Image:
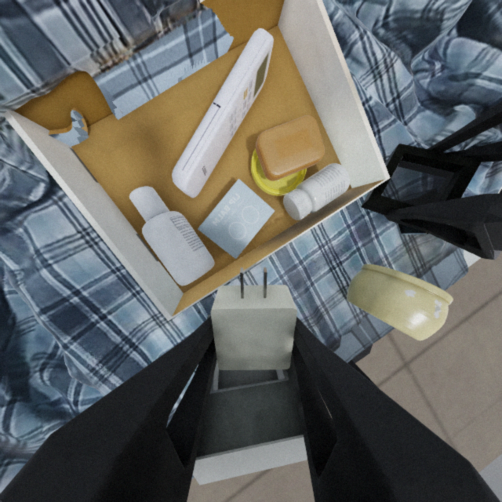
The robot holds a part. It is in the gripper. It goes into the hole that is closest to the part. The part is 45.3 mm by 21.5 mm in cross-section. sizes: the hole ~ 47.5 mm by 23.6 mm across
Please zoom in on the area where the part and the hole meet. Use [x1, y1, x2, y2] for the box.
[170, 210, 380, 420]
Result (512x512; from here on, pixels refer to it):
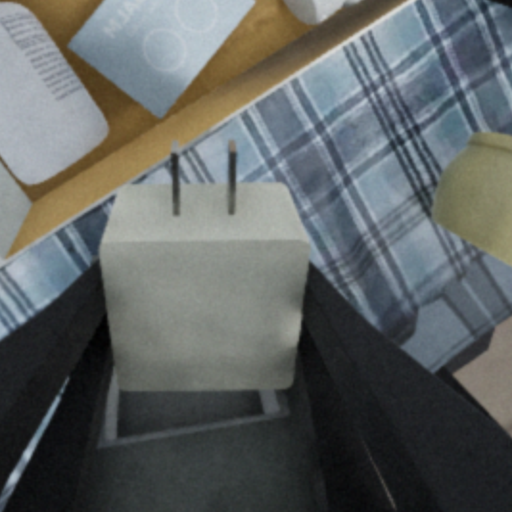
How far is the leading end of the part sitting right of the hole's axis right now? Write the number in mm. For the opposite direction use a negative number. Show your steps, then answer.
Leading end at x=204, y=350, hole at x=189, y=376
Gap along the axis ≈ 11.6 mm
Pushed straight in, it lands at x=204, y=374
Its miss has a component of 15.0 px right
Scale that way ≈ 3.36 px/mm
Offset = 15.0 / 3.36 = 4.5 mm
Answer: 4.5
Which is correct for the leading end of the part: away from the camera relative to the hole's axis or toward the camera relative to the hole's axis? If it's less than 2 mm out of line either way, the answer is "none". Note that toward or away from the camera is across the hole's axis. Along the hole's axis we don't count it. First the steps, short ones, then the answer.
Leading end at x=204, y=350, hole at x=189, y=376
Gap along the axis ≈ 11.6 mm
Pushed straight in, it lands at x=204, y=374
Its miss has a component of 2.2 px away from the camera
Scale that way ≈ 3.73 px/mm
Offset = 2.2 / 3.73 = 0.6 mm
Answer: none
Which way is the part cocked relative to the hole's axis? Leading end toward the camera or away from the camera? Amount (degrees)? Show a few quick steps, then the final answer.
Leading end at x=204, y=350
50 mm back along its center line: x=203, y=204
If it were straight, that would be at x=202, y=215
The difference has a component of 11.6 px away from the camera
At about 3.05 px/mm, that's 11.6 / 3.05 = 3.8 mm
Its rear end leans asin(3.8 / 50) = 4° that way, so its leading end points toward the camera
Answer: 4° toward
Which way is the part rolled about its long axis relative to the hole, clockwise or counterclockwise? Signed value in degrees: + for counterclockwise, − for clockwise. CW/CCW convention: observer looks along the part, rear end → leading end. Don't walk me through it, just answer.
-7
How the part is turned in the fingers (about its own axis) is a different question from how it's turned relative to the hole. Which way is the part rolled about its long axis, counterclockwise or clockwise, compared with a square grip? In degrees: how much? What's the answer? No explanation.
3° counterclockwise
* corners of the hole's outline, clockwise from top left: x=111, y=347, x=256, y=326, x=280, y=411, x=104, y=440
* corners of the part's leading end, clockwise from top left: x=132, y=317, x=274, y=315, x=291, y=391, x=119, y=393
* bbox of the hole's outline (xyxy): [104, 326, 280, 440]
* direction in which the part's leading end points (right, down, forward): [0.01, 0.93, 0.36]
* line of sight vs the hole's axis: 27°
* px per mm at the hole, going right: 3.4
